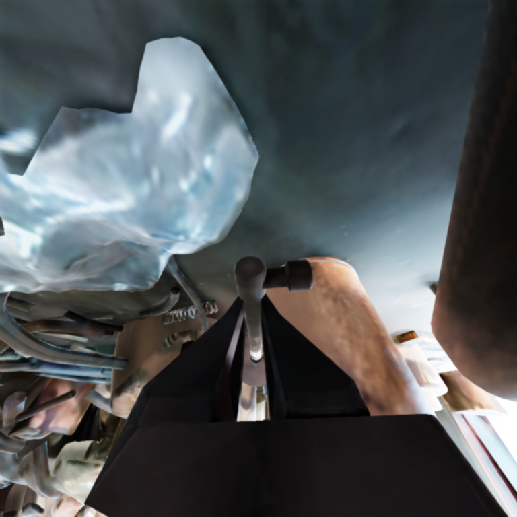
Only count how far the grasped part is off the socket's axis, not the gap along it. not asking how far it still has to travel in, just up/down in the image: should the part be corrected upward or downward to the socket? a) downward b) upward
a
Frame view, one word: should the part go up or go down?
down
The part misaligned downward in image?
No
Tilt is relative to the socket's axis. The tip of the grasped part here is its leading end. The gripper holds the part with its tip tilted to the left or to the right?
The tip is tilted to the right.
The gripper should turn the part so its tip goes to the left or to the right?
So the tip goes to the left.
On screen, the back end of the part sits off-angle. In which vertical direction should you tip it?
Down
